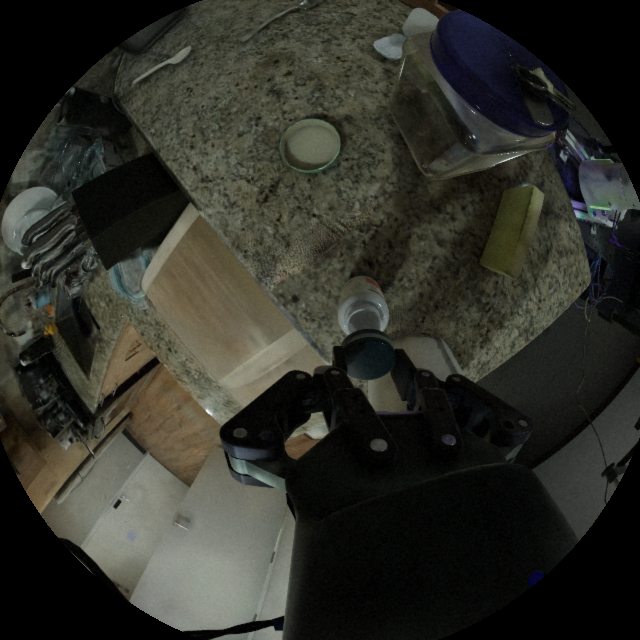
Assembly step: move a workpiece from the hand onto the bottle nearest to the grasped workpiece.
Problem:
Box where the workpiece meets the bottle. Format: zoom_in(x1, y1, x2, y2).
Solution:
zoom_in(300, 280, 430, 410)
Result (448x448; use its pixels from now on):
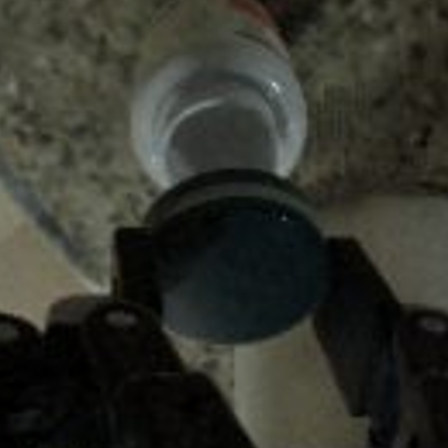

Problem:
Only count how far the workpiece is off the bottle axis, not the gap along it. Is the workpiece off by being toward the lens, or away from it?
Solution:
Away from the lens, 3.2 mm.

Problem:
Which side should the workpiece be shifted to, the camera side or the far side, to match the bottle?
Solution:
The camera side, 3.2 mm.

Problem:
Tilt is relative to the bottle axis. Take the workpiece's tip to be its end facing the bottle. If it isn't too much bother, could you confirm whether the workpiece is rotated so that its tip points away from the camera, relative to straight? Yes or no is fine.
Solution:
No

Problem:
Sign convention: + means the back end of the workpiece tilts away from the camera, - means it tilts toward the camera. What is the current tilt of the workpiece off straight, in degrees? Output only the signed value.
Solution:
+14

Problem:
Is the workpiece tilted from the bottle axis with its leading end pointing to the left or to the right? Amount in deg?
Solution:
1° left

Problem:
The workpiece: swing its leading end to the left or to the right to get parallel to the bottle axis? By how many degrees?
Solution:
1° right
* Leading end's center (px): (229, 241)
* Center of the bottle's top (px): (221, 158)
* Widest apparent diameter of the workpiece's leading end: 187 px
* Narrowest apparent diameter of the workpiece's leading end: 138 px
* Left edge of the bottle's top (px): (159, 163)
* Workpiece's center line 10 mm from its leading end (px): (233, 274)
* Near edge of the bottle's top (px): (216, 99)
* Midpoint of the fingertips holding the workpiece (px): (228, 272)
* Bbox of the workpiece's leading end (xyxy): [136, 166, 321, 305]
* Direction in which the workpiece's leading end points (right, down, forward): [0.08, -0.57, 0.82]
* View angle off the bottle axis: 23°
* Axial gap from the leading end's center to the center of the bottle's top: 38.1 mm
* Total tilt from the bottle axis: 14°
